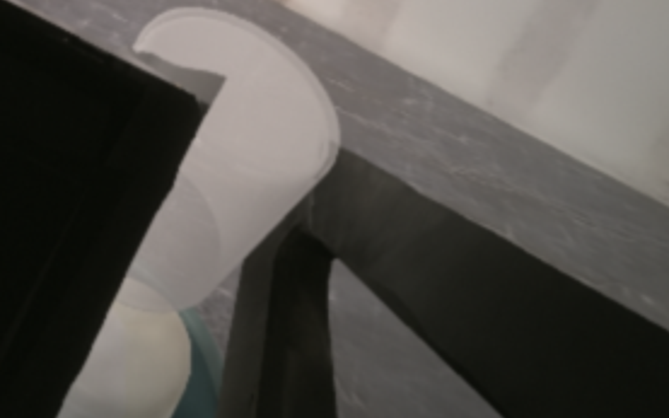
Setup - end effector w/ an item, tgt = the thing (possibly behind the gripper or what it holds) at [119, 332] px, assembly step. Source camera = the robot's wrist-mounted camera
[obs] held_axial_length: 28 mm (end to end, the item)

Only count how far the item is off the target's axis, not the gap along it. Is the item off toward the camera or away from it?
away
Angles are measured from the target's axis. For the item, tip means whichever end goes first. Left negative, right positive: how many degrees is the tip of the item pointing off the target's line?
-12°
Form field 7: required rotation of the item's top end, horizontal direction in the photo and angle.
Left, 12°
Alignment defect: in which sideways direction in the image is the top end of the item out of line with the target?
Right
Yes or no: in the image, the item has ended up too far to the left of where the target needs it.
Yes
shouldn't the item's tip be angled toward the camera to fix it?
yes
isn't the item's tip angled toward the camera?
no
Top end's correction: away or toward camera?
away
